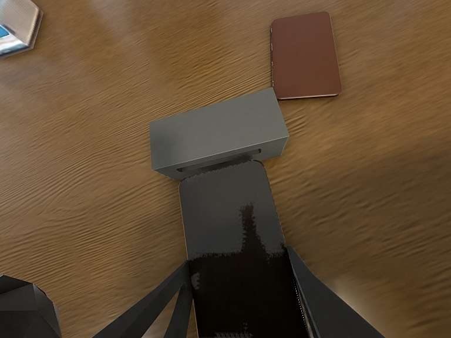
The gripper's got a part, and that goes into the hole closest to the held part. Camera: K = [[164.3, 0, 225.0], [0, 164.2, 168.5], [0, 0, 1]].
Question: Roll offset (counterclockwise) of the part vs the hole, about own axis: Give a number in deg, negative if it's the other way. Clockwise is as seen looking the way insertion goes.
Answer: 7.0
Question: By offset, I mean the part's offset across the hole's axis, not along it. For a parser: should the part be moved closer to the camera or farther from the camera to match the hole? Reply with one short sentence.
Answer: It should be moved farther from the camera.
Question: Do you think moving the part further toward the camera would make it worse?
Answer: Yes
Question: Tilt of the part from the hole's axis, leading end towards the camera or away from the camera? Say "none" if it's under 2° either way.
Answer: towards
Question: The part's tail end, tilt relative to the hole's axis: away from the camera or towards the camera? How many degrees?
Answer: away, 3.9°
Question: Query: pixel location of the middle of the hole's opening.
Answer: (218, 161)
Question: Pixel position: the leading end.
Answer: (218, 169)
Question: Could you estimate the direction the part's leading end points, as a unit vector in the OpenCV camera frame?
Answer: [-0.20, -0.95, 0.24]
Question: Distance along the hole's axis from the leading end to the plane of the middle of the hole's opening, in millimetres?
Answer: 10.5 mm
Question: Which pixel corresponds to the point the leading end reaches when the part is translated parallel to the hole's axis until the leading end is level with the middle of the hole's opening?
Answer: (216, 158)
